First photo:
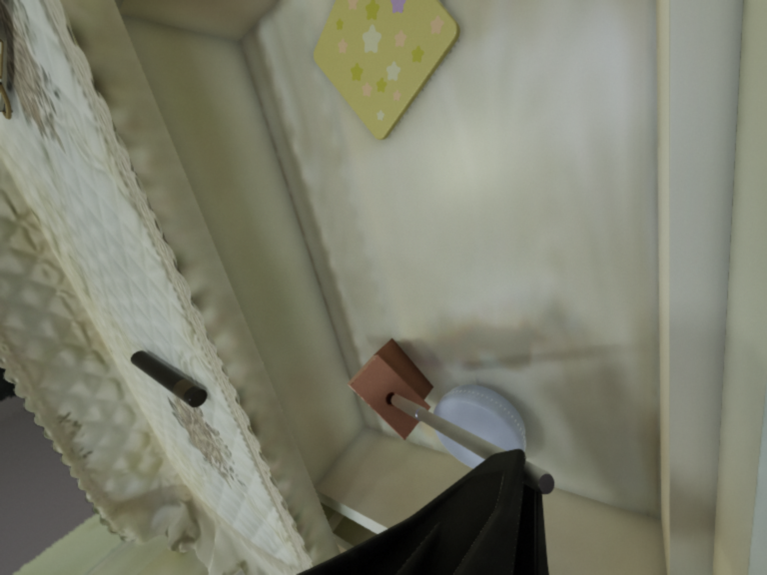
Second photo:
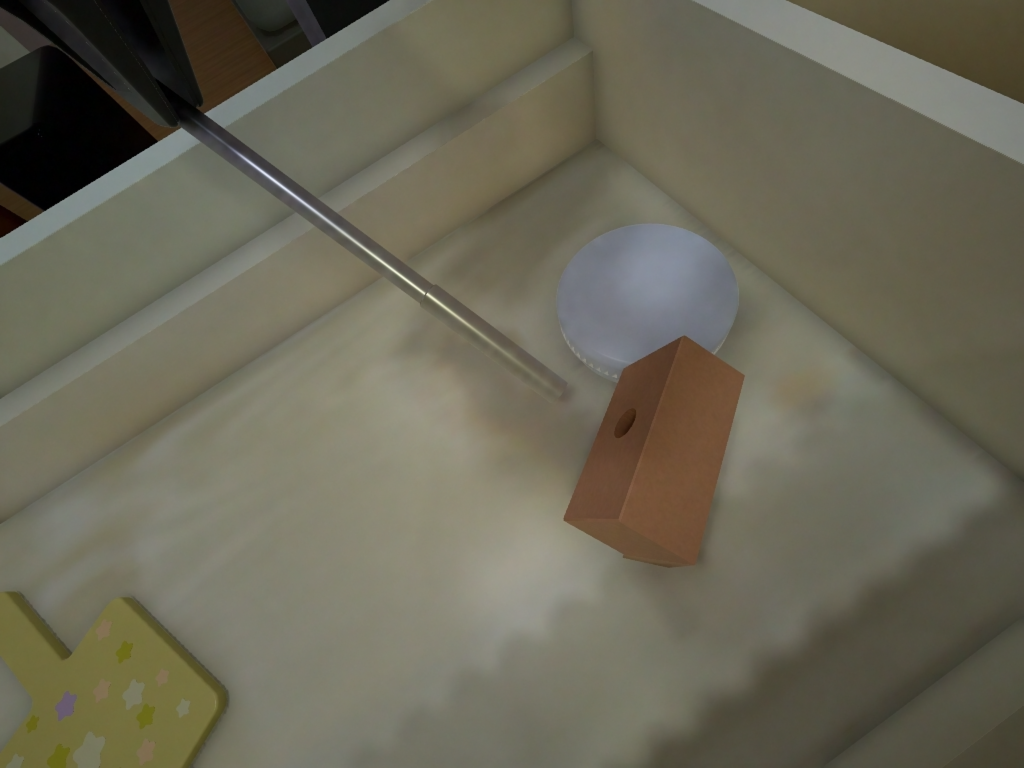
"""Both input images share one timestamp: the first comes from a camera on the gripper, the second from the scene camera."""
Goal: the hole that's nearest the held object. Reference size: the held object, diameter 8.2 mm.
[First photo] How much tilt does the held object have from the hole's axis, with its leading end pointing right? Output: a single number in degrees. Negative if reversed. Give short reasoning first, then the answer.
Leading end at (396, 400)
50 mm back along its center line: (422, 414)
If it were straight, that would be at (416, 409)
The difference has a component of 5.9 px right
At about 1.58 px/mm, that's 5.9 / 1.58 = 3.7 mm
Its rear end leans asin(3.7 / 50) = 4° that way, so its leading end points left
Answer: -4
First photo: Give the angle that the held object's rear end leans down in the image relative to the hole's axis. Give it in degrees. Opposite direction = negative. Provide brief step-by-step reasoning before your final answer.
Leading end at (396, 400)
50 mm back along its center line: (422, 414)
If it were straight, that would be at (416, 409)
The difference has a component of 5.8 px down in the image
At about 1.75 px/mm, that's 5.8 / 1.75 = 3.3 mm
Its rear end leans asin(3.3 / 50) = 4° that way, so its leading end points up in the image
Answer: 4
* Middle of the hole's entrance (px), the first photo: (392, 399)
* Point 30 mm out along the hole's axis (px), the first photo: (401, 403)
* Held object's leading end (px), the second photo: (559, 392)
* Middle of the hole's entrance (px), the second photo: (624, 423)
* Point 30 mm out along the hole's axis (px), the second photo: (547, 375)
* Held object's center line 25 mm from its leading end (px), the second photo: (494, 344)
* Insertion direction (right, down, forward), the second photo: [0.85, 0.51, 0.15]
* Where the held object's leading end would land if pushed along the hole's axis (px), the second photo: (622, 431)
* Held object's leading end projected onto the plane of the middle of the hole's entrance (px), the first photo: (389, 397)
